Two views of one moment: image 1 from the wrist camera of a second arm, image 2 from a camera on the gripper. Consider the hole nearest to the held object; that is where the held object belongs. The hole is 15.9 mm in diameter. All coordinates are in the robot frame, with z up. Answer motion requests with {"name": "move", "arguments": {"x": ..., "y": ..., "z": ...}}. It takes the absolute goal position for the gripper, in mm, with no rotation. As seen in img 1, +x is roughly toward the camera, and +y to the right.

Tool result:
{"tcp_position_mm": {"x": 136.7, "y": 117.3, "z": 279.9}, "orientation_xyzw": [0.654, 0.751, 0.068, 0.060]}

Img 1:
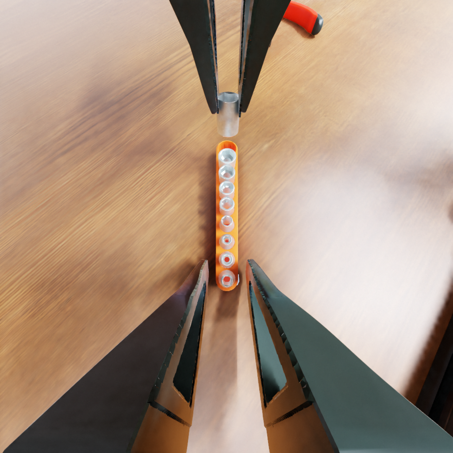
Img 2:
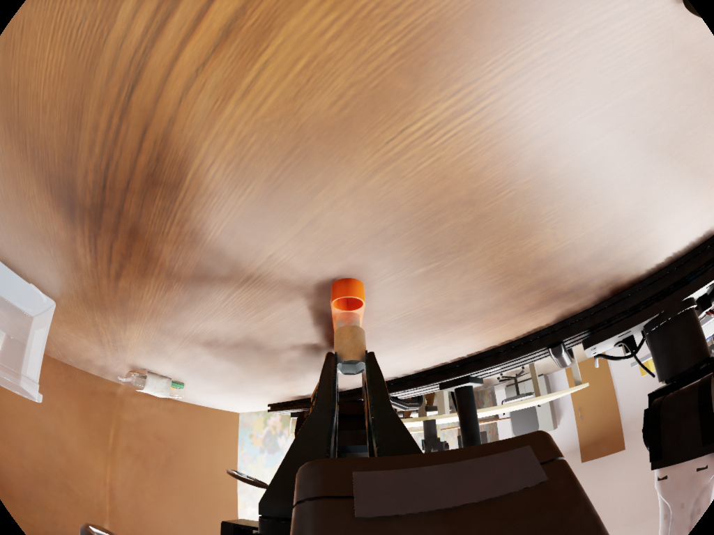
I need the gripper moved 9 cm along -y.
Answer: {"name": "move", "arguments": {"x": 136.7, "y": 27.3, "z": 279.9}}
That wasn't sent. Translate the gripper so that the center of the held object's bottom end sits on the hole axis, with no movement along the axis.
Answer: {"name": "move", "arguments": {"x": 136.5, "y": 116.8, "z": 279.9}}
